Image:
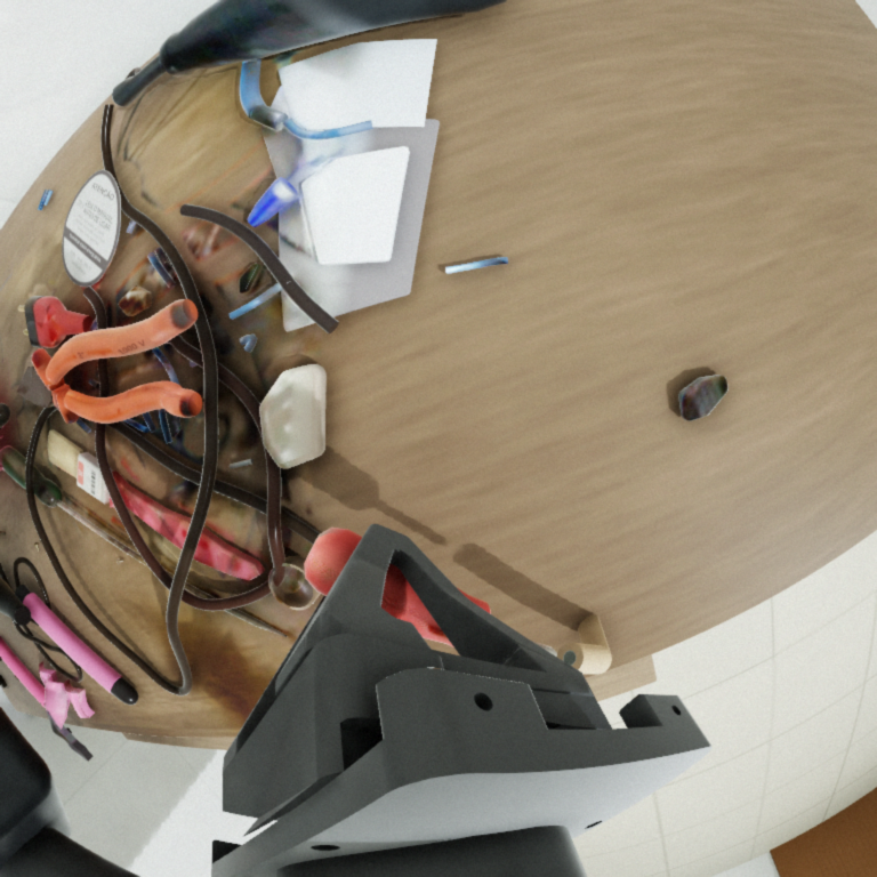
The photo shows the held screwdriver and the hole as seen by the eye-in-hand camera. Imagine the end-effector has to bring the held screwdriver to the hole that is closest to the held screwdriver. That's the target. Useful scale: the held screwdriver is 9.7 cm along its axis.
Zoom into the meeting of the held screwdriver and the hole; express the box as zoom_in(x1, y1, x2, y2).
zoom_in(500, 600, 620, 720)
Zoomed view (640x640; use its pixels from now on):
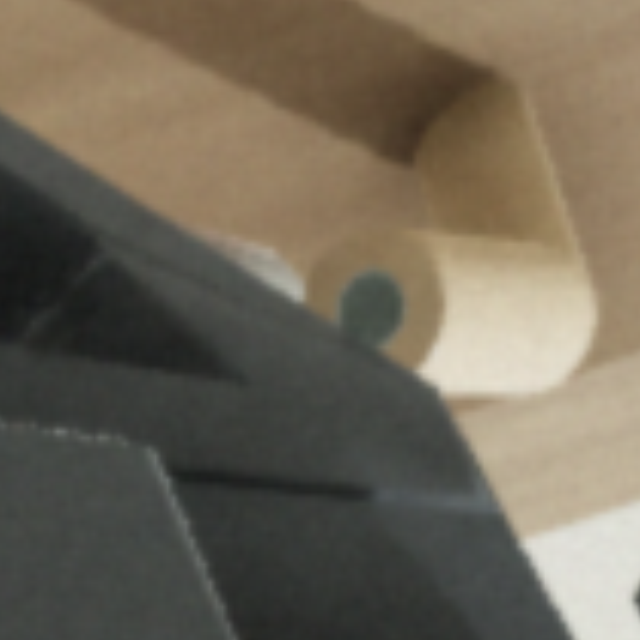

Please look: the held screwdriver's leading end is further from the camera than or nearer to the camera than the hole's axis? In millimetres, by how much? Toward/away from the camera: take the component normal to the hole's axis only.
2.7 mm further

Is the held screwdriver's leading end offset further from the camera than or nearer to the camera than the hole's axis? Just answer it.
further

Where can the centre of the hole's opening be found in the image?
[370, 310]

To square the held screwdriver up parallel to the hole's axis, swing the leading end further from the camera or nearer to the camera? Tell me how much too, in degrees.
Hard to tell from this view: probably between 7 degrees nearer and 33 degrees further. A closer look or another angle would help.

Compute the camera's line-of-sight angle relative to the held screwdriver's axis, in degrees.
54

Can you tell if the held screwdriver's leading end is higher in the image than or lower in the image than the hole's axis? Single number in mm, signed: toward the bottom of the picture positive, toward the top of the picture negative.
-0.7

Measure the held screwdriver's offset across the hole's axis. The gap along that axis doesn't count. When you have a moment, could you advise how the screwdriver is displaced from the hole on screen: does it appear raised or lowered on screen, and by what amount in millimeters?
Raised, 0.7 mm

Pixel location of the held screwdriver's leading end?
[298, 295]

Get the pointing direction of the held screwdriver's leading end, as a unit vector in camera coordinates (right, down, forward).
[0.86, 0.48, 0.16]

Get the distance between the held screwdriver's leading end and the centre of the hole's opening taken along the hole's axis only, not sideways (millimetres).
5.6
